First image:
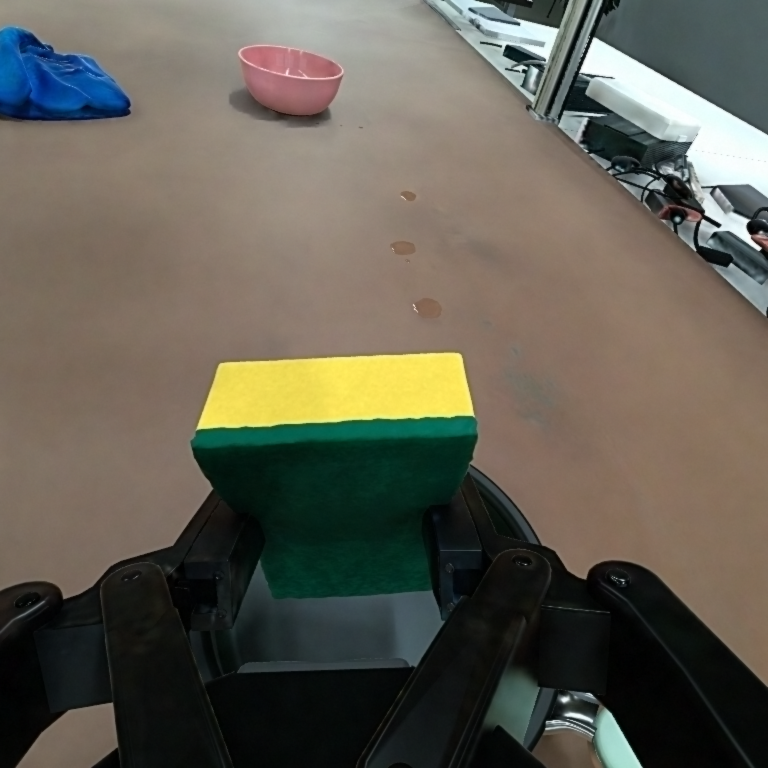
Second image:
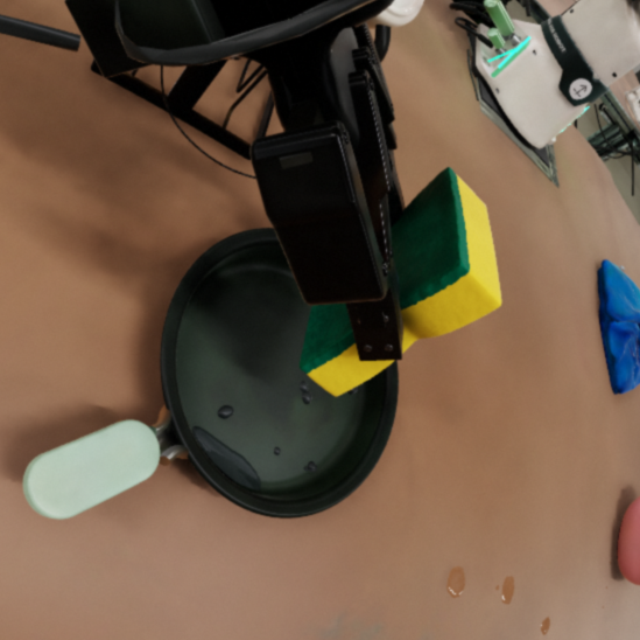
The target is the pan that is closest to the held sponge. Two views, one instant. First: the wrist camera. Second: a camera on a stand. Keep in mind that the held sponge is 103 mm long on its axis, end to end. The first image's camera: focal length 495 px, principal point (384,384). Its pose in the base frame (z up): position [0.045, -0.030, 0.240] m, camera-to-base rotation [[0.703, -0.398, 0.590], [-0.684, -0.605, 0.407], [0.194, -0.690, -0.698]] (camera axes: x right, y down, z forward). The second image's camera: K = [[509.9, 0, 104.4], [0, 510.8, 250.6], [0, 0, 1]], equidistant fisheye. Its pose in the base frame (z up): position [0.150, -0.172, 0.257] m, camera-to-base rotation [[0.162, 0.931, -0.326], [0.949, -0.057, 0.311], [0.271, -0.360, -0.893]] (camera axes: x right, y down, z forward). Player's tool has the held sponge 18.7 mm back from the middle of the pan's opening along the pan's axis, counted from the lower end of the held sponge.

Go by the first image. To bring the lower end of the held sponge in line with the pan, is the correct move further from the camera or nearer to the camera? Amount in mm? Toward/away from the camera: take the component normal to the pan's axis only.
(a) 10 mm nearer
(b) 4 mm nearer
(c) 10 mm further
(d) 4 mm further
c

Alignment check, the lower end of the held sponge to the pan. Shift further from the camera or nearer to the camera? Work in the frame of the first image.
Further

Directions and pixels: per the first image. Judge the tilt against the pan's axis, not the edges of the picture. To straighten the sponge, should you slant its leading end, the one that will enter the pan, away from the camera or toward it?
toward

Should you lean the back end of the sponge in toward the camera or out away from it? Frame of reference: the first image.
away

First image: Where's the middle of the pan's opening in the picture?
(386,575)

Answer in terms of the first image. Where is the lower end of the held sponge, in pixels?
(349,562)

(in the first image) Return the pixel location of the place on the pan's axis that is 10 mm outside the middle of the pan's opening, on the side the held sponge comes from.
(390,566)

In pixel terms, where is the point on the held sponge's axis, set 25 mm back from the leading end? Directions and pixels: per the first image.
(345,533)

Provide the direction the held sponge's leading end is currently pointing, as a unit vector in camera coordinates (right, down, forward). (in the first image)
[0.02, 0.68, 0.73]

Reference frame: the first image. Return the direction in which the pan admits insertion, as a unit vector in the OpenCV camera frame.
[-0.19, 0.69, 0.70]

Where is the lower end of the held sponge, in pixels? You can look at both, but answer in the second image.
(327,328)

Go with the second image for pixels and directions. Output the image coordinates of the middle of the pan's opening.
(299,367)

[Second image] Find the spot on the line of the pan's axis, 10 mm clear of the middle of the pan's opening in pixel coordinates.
(310,364)

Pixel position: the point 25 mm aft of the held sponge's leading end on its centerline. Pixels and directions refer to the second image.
(359,307)

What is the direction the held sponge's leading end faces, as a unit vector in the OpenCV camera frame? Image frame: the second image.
[-0.36, 0.52, 0.78]

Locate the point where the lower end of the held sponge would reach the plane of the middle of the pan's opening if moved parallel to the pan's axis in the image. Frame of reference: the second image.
(306,336)

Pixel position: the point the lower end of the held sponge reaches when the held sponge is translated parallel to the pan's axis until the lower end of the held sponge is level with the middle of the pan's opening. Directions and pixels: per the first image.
(343,581)

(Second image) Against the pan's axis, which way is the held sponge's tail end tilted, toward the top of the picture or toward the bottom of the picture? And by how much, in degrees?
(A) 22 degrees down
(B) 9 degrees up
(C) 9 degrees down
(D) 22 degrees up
B

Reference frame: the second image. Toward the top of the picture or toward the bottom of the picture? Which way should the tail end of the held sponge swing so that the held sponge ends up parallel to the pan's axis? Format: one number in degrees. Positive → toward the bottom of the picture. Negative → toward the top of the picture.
9

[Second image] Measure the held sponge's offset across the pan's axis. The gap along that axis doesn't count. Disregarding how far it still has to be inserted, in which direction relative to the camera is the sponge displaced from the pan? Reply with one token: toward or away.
away

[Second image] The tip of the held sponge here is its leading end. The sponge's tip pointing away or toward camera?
toward
